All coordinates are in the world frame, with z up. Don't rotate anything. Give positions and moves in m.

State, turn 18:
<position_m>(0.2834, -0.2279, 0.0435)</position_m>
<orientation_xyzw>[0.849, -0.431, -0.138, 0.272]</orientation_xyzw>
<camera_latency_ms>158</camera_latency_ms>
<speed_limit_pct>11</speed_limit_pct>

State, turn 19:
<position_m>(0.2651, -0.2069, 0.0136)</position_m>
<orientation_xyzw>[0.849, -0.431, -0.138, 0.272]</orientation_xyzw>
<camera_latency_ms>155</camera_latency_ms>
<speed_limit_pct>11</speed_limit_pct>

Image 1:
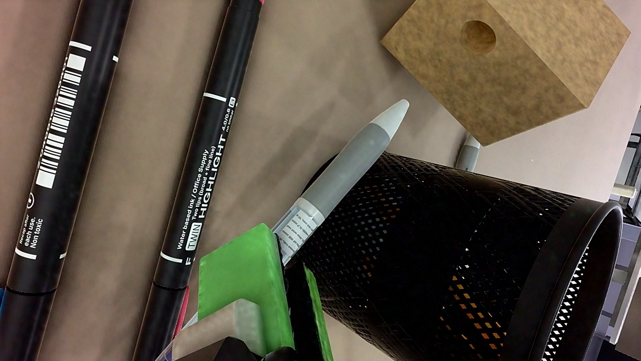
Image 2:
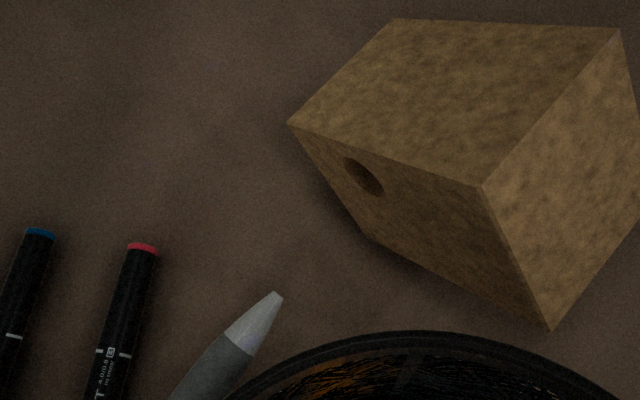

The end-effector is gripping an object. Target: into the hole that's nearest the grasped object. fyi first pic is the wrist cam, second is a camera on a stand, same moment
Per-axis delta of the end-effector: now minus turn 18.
(-0.0183, 0.0210, -0.0299)

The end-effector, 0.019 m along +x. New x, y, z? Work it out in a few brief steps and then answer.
Now at (0.2651, -0.2069, 0.0136)
Move by (0.0190, 0.0000, 0.0000)
x: 0.2651 + 0.0190 = 0.2841
y: -0.2069 + 0.0000 = -0.2069
z: 0.0136 + 0.0000 = 0.0136
Final answer: (0.2841, -0.2069, 0.0136)
